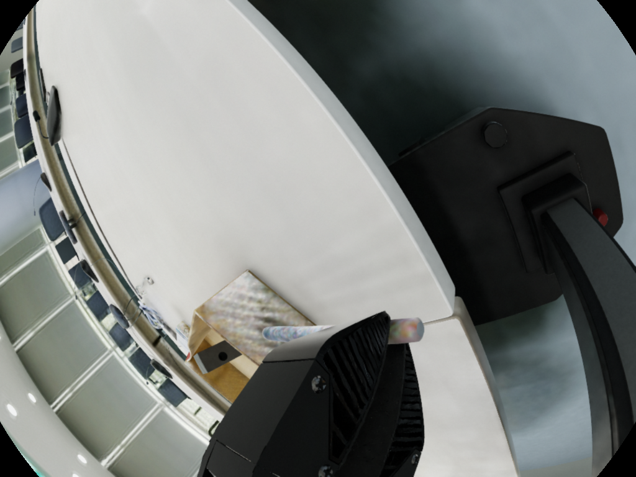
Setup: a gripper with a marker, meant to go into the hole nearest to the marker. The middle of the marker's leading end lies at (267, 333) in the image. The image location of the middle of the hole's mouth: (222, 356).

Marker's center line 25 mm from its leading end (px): (280, 333)
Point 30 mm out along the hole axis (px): (228, 353)
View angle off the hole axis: 15 degrees
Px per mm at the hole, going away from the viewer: 0.7
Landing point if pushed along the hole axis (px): (224, 354)
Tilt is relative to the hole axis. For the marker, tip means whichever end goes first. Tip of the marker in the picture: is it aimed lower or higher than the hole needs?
higher
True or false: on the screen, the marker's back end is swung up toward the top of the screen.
False
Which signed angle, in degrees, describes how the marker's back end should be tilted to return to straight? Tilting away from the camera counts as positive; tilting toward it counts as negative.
+5°
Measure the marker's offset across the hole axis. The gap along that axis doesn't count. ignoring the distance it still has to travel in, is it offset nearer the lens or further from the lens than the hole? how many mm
further from the lens, 3.4 mm
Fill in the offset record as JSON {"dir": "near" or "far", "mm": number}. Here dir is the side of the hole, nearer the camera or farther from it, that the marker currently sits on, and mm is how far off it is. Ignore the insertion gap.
{"dir": "far", "mm": 3.4}
